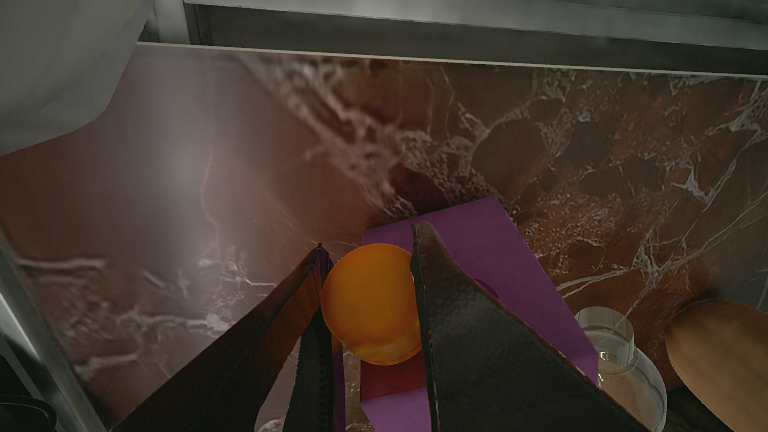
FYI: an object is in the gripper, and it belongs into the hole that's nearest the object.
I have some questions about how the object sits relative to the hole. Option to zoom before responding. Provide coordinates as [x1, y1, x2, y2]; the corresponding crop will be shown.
[240, 72, 600, 432]
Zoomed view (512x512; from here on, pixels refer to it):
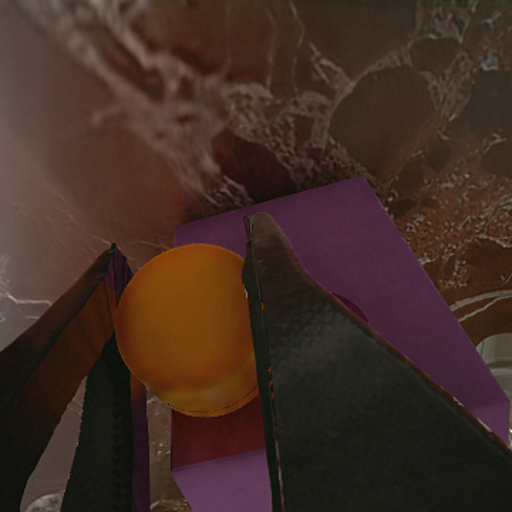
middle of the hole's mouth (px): (299, 339)
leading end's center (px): (209, 342)
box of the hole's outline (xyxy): [231, 289, 372, 402]
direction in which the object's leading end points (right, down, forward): [0.26, 0.58, 0.77]
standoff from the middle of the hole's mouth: 0.93 cm
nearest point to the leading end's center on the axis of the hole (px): (290, 310)
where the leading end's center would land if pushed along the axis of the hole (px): (221, 369)
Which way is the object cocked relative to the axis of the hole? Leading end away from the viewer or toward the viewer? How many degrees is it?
away, 19°
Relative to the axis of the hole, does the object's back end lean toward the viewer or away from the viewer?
toward
